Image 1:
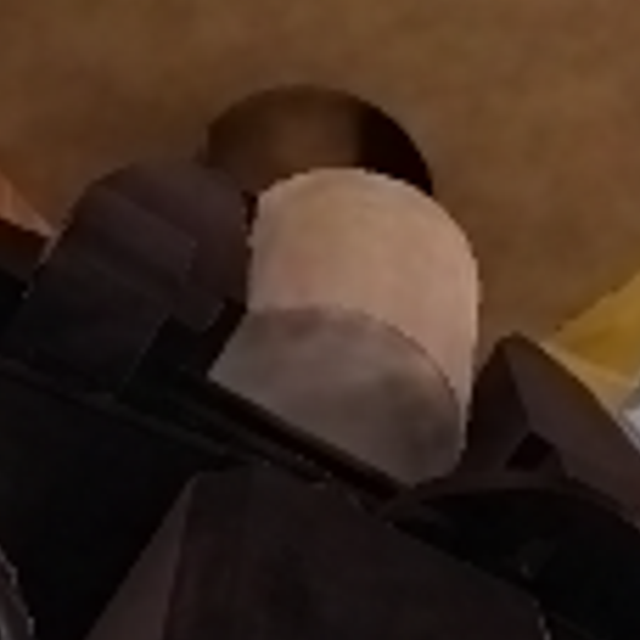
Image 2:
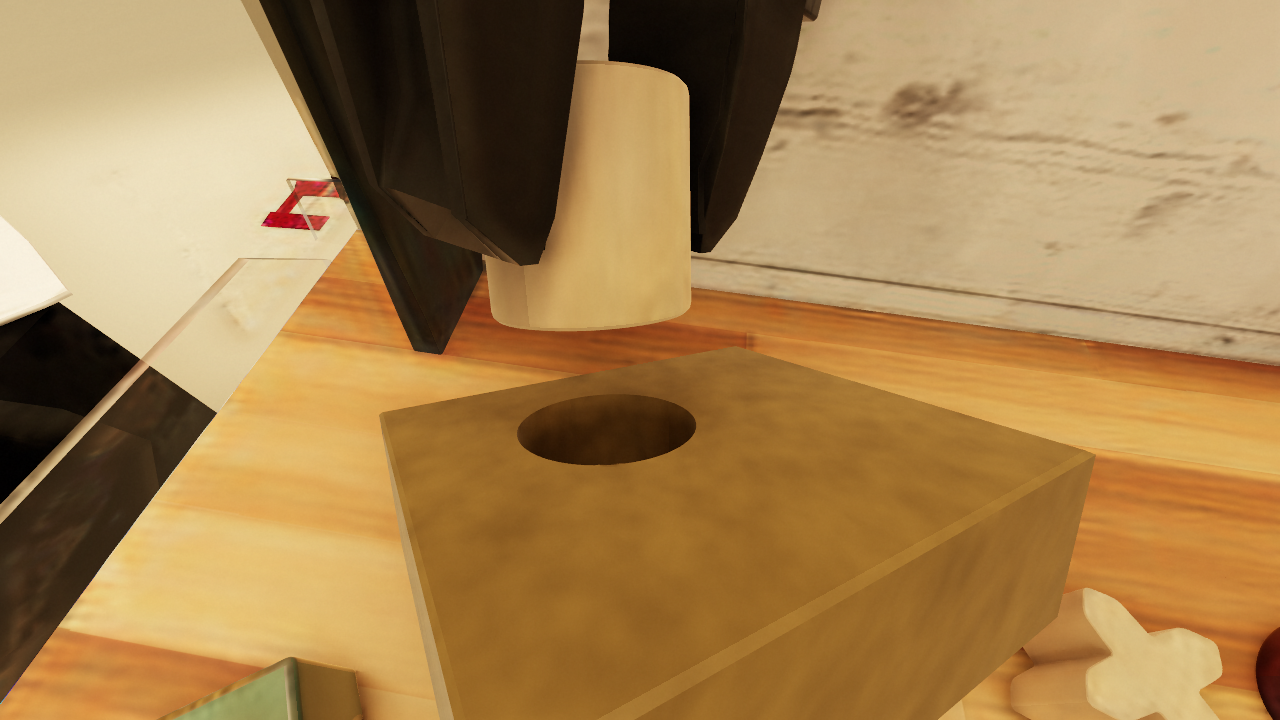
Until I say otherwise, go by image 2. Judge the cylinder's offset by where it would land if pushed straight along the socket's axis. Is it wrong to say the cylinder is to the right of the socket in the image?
Yes
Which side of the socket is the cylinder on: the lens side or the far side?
the lens side
